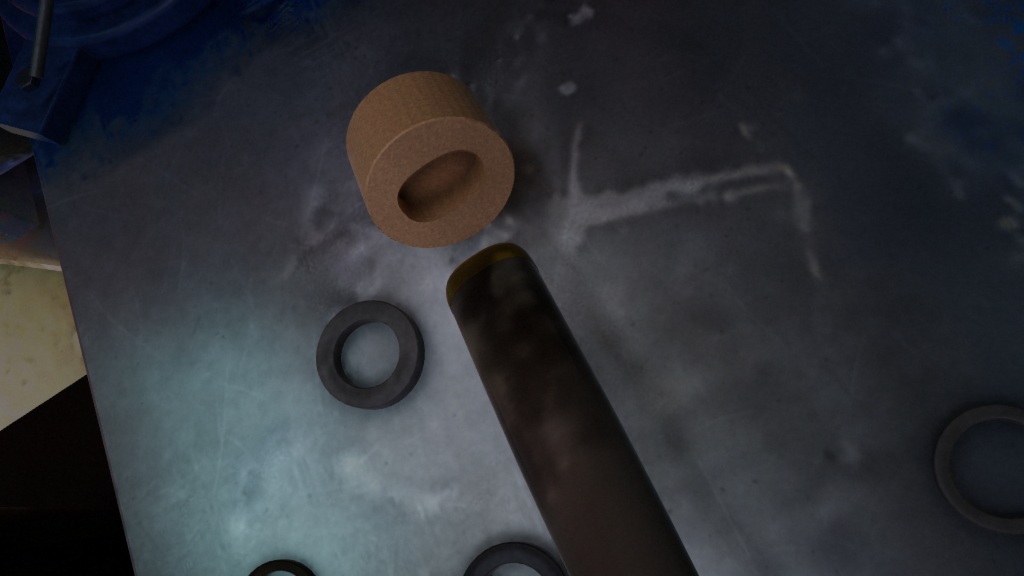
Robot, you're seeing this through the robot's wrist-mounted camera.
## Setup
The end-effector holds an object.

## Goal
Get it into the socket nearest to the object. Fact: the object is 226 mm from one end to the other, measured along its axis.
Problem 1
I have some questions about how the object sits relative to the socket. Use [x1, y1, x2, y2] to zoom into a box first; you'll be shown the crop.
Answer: [270, 16, 830, 576]
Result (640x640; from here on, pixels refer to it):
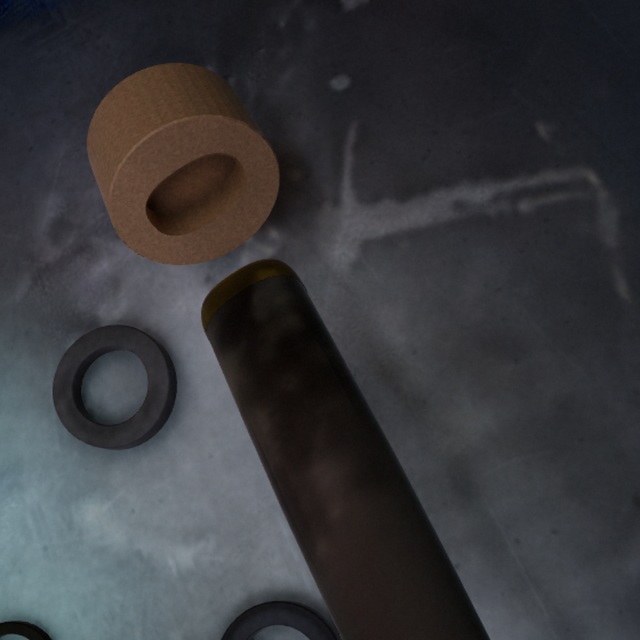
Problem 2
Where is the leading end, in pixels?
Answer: (246, 293)
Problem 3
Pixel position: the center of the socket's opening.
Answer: (197, 195)
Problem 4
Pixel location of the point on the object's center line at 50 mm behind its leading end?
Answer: (304, 409)
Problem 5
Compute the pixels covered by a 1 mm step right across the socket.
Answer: 3.4
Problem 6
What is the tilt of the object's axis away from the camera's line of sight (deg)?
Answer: 39°
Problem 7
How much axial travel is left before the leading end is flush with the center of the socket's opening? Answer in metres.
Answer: 0.0310 m
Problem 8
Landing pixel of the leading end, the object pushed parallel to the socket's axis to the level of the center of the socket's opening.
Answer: (215, 230)
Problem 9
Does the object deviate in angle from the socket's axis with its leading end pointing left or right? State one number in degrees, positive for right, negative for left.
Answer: 0
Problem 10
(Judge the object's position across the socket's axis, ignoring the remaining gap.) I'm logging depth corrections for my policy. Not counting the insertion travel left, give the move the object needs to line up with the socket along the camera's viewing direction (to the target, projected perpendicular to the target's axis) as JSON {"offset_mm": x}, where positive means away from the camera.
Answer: {"offset_mm": -15.0}
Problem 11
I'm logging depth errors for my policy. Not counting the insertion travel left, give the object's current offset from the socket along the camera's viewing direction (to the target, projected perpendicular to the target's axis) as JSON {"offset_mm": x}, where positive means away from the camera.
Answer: {"offset_mm": 15.0}
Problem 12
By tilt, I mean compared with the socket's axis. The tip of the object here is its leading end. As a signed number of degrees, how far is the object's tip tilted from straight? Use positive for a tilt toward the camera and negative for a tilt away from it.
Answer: -5°
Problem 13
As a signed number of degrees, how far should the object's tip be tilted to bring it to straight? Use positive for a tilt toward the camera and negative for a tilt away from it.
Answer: +5°
